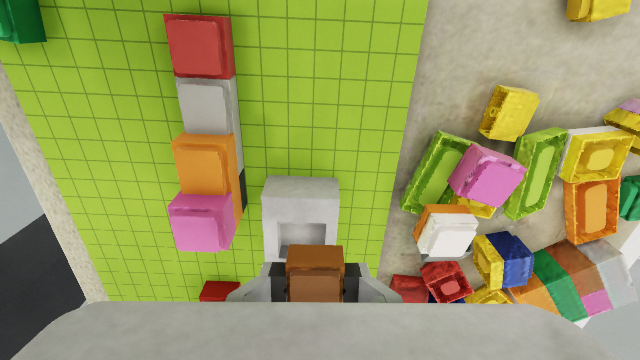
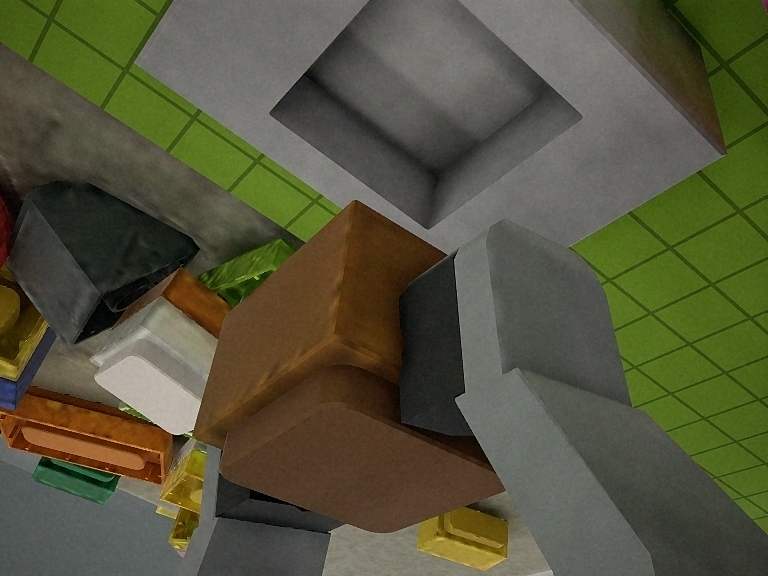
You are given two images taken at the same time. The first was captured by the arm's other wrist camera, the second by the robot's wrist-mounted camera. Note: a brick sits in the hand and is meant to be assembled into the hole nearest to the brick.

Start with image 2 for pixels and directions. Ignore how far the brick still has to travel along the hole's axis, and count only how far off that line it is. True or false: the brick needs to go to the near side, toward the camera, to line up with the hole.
True
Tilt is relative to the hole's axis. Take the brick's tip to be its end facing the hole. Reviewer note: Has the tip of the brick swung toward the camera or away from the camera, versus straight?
The tip has swung 2° toward the camera.
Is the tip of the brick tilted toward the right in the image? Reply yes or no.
no
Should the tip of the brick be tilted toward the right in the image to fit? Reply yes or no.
yes
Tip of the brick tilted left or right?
Left
